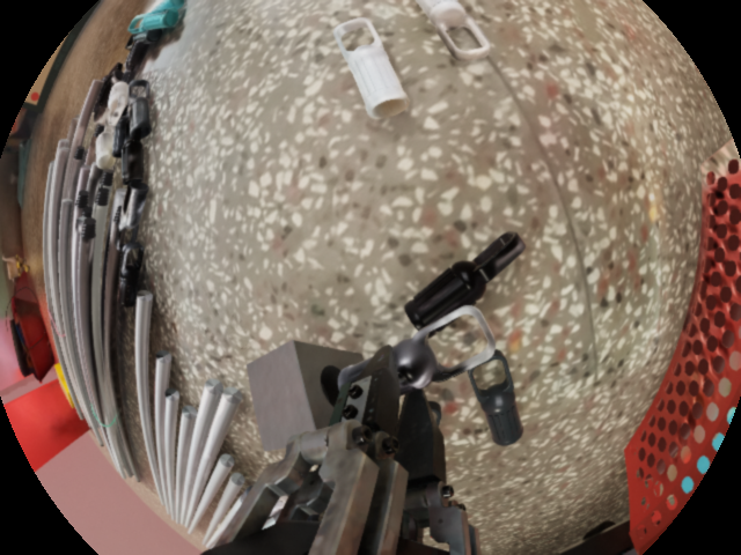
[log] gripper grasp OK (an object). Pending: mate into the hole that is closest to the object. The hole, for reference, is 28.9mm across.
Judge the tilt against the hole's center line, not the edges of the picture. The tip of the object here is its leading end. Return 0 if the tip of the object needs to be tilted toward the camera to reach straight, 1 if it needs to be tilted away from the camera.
0
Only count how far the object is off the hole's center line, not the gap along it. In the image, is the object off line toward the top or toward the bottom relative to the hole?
Toward the bottom
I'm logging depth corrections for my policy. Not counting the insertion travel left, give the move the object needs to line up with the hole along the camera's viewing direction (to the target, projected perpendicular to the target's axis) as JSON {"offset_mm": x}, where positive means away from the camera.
{"offset_mm": -1.9}
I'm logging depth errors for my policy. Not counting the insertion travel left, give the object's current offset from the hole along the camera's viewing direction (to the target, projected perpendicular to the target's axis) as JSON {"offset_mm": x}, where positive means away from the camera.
{"offset_mm": 1.9}
